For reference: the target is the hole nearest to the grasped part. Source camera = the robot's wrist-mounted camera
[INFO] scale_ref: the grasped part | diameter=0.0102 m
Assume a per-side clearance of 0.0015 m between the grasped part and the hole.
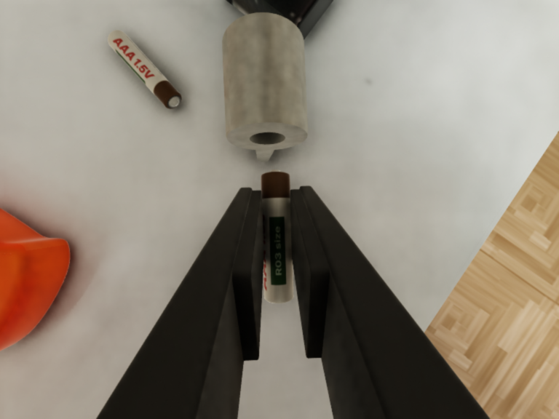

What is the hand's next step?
Move the grasped part 2 mm to the left and 5 mm further from the camera. Then guide it straight in.
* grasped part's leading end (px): [275, 170]
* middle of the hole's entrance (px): [267, 138]
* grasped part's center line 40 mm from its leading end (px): [278, 285]
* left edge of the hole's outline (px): [249, 139]
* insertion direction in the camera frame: [-0.04, -1.00, 0.01]
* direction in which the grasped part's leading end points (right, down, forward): [-0.03, -1.00, 0.03]
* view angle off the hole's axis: 71°
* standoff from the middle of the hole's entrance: 13 mm
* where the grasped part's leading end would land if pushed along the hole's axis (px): [273, 134]
